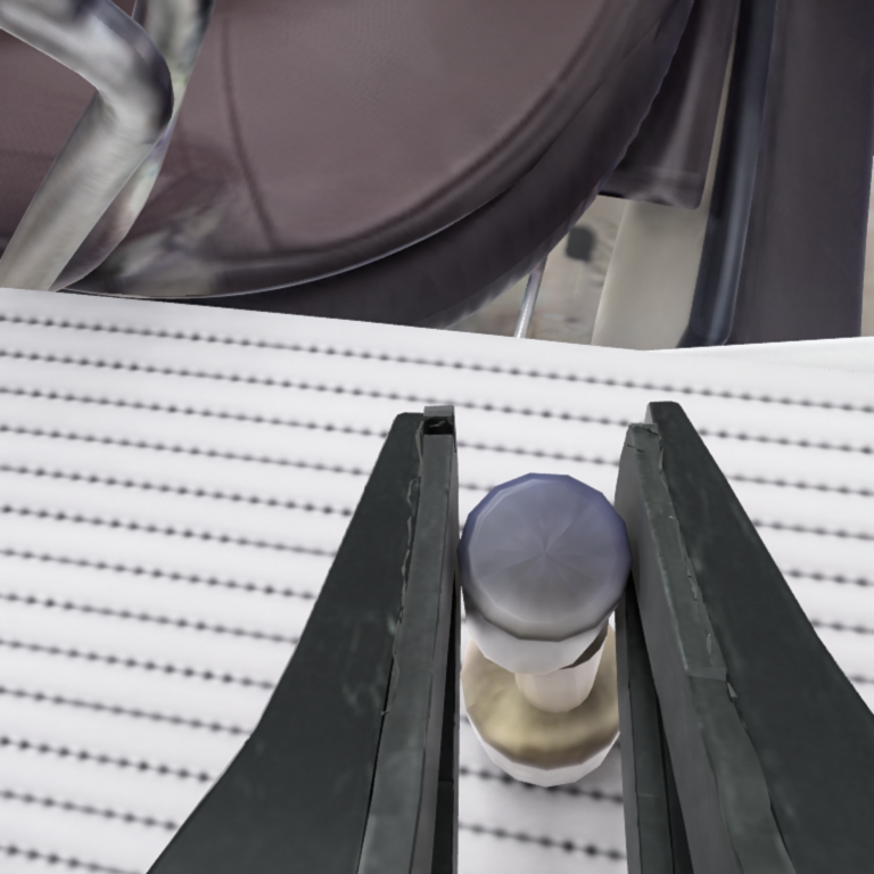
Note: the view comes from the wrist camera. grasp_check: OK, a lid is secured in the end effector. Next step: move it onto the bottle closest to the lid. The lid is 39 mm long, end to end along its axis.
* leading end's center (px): (531, 607)
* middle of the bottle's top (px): (557, 618)
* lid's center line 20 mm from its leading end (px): (537, 584)
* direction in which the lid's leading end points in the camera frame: [0.07, 0.28, 0.96]
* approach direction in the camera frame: [0.10, 0.41, 0.91]
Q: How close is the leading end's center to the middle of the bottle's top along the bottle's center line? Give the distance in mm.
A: Hard to tell from nearly end-on: probably 0 to 12 mm. A side view would help.
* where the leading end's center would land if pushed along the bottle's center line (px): (532, 611)
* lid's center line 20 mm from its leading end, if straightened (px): (529, 556)
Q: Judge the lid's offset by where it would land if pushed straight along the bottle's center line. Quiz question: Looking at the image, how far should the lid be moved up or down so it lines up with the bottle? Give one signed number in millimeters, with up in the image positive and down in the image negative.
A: -1 mm
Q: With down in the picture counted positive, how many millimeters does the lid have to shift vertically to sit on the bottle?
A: 1 mm
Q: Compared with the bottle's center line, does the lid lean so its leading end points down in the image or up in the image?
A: up
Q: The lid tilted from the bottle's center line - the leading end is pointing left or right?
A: left
